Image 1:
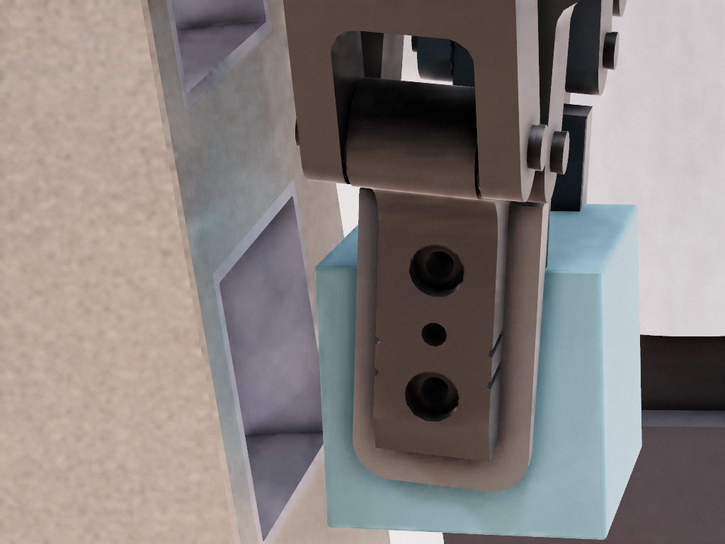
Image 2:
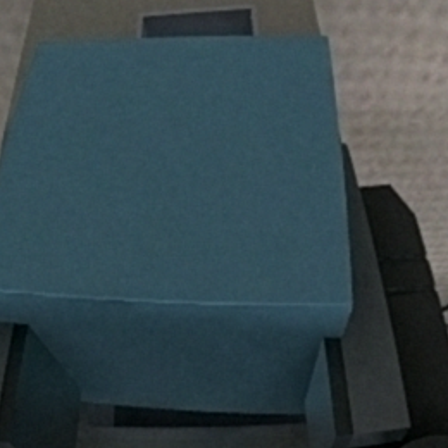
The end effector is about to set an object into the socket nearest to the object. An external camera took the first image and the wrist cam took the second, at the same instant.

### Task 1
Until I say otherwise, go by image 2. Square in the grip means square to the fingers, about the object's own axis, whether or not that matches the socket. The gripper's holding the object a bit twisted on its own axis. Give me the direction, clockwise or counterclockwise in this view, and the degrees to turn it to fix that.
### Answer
Counterclockwise, 5°

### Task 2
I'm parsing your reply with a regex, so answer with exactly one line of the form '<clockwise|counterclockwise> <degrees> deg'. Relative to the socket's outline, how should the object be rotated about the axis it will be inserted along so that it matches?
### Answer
counterclockwise 4 deg

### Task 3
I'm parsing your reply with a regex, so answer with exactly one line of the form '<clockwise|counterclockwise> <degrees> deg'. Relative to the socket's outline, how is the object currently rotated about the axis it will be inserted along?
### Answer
clockwise 4 deg

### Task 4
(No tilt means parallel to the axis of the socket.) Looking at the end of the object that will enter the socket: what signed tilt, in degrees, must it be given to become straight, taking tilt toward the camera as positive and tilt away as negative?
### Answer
-5°

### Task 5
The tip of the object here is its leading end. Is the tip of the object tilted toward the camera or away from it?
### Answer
toward
